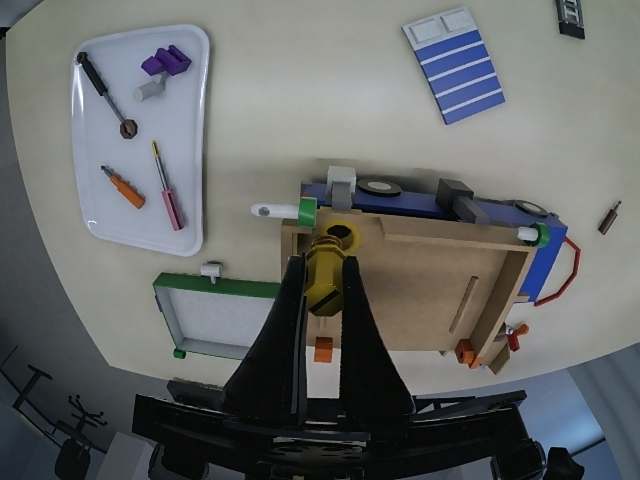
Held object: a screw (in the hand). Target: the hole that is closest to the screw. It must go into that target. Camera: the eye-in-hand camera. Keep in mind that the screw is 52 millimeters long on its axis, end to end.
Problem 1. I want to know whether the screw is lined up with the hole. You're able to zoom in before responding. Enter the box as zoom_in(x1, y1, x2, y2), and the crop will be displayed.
zoom_in(250, 190, 400, 340)
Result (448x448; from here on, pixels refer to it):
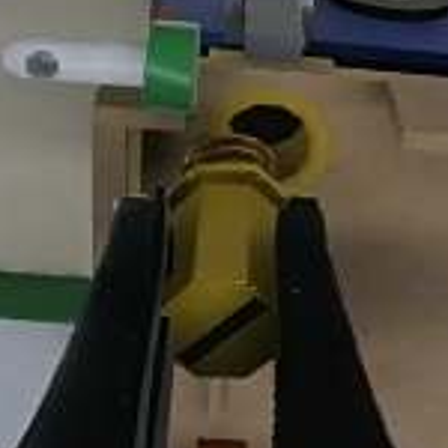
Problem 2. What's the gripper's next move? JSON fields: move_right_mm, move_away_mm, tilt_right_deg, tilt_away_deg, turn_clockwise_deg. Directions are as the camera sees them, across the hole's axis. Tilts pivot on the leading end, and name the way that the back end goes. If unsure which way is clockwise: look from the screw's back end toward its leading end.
{"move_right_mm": 7.2, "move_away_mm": 3.9, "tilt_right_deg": 0, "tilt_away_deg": 0, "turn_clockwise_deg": 0}
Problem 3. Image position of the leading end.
(230, 163)
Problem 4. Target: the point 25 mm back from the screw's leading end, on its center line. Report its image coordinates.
(226, 232)
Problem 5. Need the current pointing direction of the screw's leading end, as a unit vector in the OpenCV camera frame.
[0.05, -0.47, 0.88]
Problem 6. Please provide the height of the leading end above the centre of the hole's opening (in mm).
15
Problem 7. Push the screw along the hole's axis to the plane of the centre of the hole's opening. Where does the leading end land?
(232, 130)
